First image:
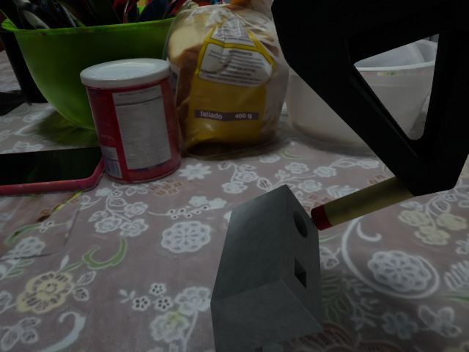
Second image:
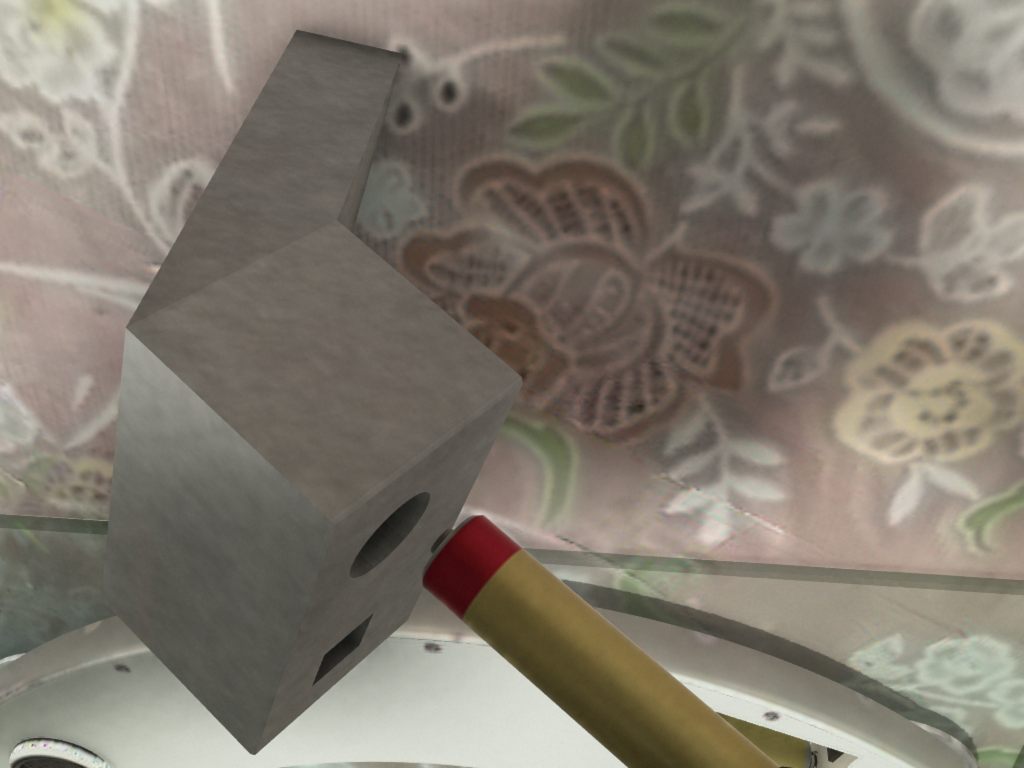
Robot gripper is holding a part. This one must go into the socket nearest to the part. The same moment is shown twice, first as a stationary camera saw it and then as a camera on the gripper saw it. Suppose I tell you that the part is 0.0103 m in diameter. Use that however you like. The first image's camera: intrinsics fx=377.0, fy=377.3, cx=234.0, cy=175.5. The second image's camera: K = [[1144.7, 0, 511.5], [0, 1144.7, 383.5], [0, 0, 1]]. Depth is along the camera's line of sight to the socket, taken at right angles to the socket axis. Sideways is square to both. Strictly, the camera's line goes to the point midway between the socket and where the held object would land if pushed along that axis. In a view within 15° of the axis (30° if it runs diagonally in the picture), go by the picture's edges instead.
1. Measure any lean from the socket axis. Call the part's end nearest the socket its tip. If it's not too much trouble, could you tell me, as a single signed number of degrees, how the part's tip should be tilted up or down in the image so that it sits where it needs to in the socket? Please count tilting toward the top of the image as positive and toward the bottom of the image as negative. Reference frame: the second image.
+2°
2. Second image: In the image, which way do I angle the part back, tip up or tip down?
Tip up
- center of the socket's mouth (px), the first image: x=300, y=224
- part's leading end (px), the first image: x=312, y=221
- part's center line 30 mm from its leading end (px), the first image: x=379, y=195
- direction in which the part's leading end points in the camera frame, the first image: [-0.83, 0.39, 0.40]
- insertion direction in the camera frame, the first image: [-0.81, 0.41, 0.42]
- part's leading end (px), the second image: x=440, y=539
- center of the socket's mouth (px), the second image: x=390, y=535
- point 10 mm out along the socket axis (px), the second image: x=455, y=595
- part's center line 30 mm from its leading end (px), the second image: x=653, y=723
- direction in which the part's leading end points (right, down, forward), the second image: [-0.76, -0.61, 0.24]
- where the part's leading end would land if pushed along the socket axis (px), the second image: x=410, y=512
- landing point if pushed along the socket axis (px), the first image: x=303, y=224
